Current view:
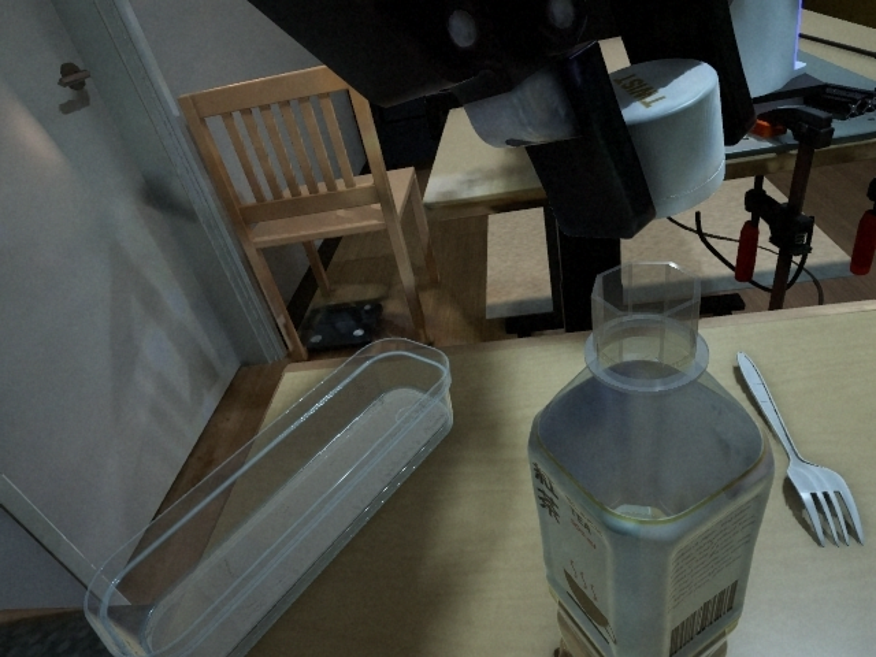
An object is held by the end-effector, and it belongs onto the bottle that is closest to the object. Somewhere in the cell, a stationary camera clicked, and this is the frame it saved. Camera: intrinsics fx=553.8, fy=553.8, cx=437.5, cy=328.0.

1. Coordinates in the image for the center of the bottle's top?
(645, 286)

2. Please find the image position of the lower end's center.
(648, 180)

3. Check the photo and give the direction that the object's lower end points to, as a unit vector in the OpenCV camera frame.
[0.33, 0.71, 0.63]

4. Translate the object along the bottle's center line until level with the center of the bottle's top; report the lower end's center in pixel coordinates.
(646, 273)

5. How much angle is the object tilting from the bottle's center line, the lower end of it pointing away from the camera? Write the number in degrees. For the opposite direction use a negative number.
+8

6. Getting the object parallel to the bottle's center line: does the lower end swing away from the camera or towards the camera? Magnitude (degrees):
Towards, 8°

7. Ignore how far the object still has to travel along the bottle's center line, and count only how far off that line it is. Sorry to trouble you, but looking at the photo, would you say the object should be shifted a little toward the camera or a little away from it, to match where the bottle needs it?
toward

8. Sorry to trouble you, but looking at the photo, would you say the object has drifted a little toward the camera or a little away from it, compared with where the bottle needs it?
away

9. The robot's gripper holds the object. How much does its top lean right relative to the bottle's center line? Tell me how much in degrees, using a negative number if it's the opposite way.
-6

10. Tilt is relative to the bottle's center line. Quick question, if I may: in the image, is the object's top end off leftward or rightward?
It is off 6° leftward.
